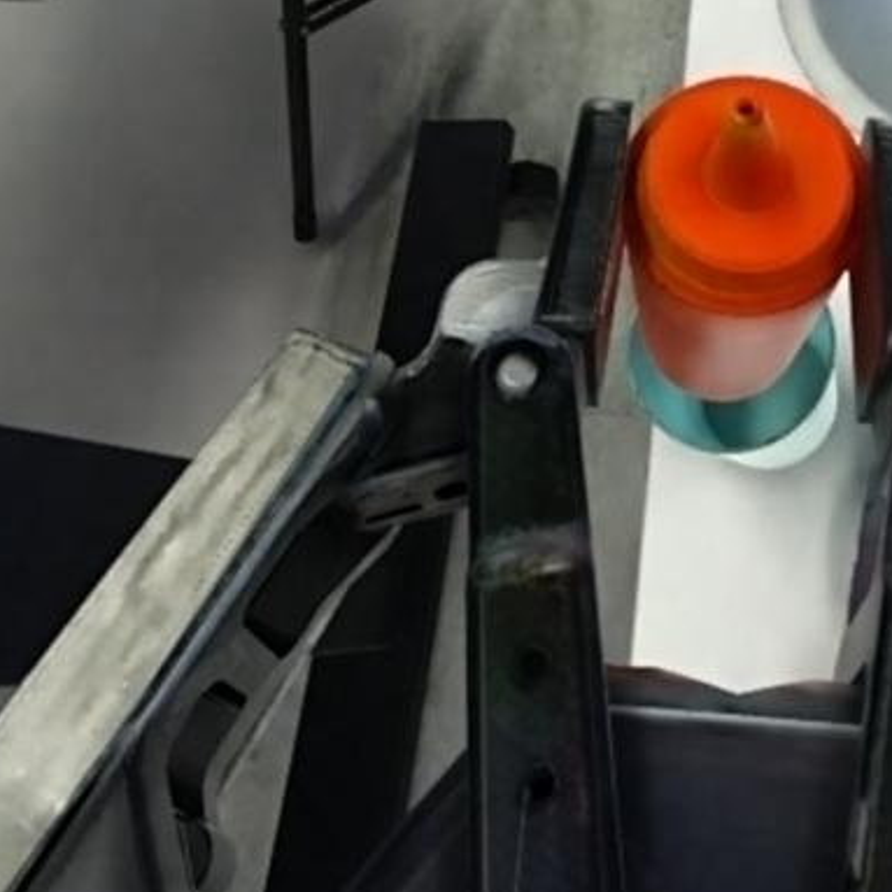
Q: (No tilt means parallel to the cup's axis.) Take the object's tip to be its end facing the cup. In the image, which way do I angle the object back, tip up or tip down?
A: Tip down

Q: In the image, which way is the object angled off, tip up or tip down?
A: Tip up

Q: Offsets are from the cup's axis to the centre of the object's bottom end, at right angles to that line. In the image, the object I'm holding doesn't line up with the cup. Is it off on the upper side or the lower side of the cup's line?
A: upper

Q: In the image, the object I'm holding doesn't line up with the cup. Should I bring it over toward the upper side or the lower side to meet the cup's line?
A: lower

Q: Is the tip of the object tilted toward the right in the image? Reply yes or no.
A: no
